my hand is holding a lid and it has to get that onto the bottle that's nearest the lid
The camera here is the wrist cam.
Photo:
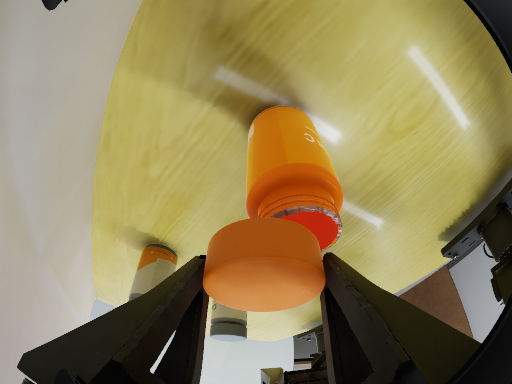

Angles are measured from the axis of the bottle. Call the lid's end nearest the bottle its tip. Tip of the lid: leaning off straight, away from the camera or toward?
Away
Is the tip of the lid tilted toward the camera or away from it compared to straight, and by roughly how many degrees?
Away from the camera, 3°
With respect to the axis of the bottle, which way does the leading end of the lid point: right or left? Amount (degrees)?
0 degrees
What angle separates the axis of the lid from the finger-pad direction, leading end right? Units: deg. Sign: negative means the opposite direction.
-1
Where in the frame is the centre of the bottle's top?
[300, 237]
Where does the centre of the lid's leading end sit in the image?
[263, 255]
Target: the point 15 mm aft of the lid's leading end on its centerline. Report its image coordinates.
[264, 284]
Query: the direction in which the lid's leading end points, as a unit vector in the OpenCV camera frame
[0.01, -0.64, 0.77]
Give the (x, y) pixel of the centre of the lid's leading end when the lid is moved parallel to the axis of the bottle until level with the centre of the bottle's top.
[263, 242]
